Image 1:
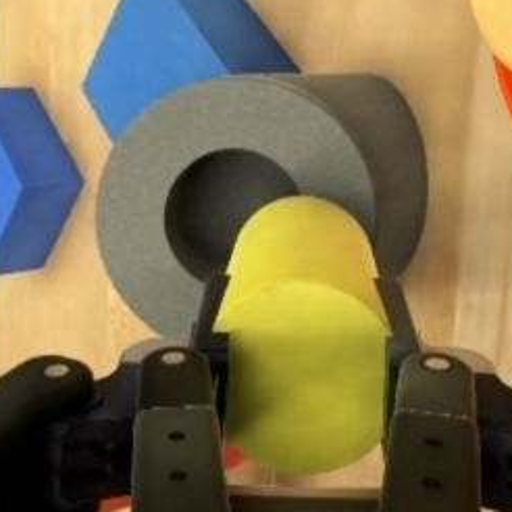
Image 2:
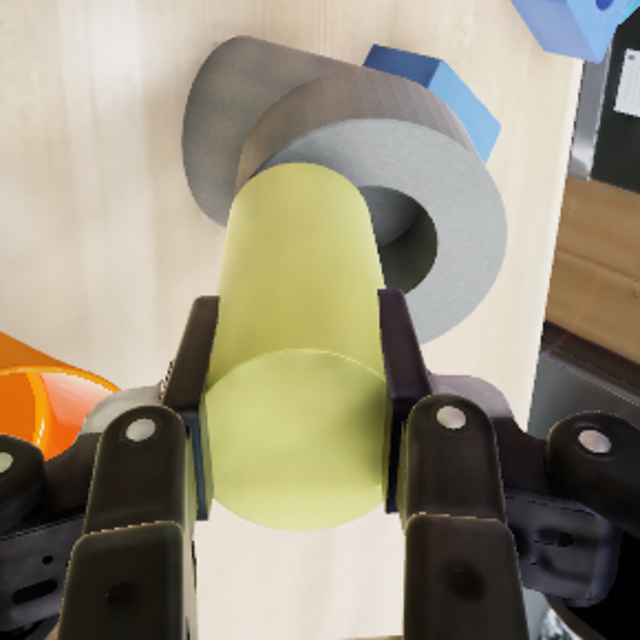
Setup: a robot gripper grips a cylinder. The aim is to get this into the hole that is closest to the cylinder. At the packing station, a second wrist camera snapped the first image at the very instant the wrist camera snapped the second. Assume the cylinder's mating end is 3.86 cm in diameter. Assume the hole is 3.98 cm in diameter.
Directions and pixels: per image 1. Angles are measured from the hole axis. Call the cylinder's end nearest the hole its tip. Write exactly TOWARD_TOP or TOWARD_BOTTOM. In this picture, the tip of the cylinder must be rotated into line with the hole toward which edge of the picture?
TOWARD_BOTTOM
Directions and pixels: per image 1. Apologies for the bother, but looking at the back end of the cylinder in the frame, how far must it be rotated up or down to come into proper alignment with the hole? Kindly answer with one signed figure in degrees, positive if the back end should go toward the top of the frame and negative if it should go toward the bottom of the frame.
+3°
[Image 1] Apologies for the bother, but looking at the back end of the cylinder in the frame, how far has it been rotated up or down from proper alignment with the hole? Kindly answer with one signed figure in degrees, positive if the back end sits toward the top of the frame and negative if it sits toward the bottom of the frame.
-3°
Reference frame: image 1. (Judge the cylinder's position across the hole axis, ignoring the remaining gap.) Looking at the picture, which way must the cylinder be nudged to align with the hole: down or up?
Up
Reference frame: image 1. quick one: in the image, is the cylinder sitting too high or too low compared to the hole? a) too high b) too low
b
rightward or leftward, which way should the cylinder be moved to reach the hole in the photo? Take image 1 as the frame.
leftward
